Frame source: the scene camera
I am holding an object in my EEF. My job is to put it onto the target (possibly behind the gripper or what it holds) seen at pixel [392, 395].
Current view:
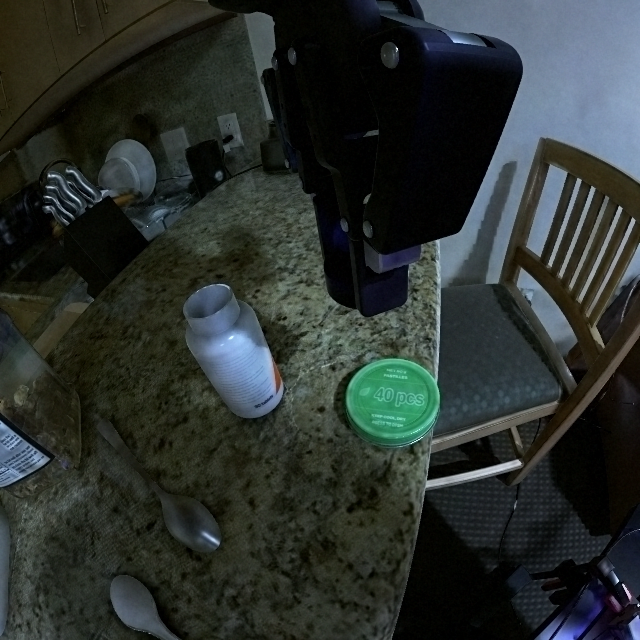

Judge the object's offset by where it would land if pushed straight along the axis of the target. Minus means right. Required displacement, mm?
-13 mm
